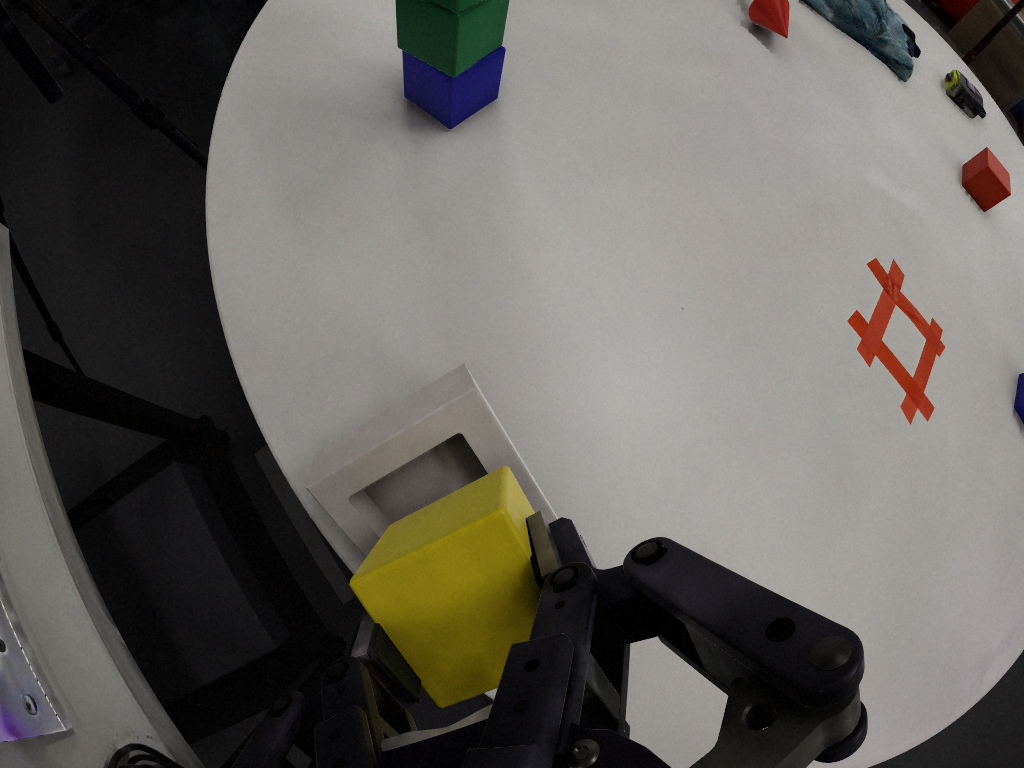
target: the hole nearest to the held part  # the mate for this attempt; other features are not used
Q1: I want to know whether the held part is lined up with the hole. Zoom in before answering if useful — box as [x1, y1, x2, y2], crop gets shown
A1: [190, 338, 620, 768]
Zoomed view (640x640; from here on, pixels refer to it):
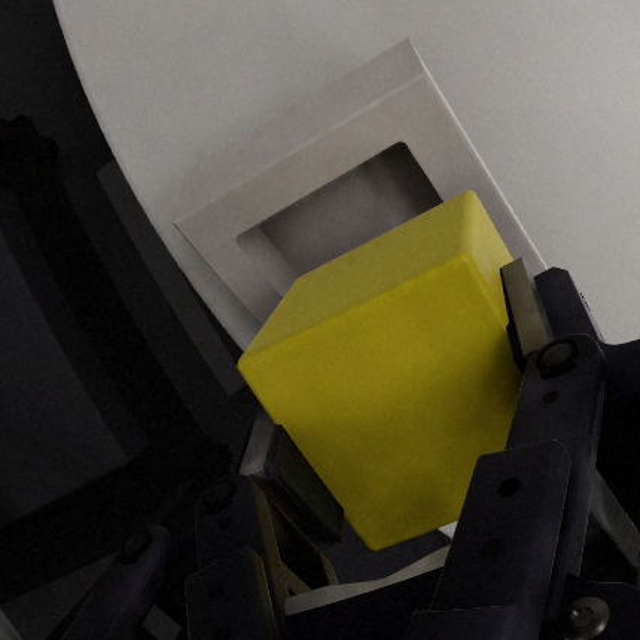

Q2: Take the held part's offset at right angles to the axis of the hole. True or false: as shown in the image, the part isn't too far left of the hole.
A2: True

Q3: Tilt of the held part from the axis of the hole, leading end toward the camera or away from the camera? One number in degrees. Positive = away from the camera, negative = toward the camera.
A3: +17.9

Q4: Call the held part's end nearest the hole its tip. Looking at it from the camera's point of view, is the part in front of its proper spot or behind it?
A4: behind

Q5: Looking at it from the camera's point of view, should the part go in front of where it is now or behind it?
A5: front

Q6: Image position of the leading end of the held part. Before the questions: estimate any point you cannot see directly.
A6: (432, 321)

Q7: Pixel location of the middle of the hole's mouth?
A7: (368, 261)

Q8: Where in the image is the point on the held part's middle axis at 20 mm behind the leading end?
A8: (427, 355)

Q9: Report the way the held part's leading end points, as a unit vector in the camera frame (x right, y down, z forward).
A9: [0.00, -0.06, 1.00]

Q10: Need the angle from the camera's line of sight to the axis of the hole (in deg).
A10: 33.9°

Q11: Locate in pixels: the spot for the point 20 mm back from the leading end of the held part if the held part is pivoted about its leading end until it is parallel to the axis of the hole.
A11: (448, 375)

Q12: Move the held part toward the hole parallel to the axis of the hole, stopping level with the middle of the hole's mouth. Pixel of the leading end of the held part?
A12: (418, 272)
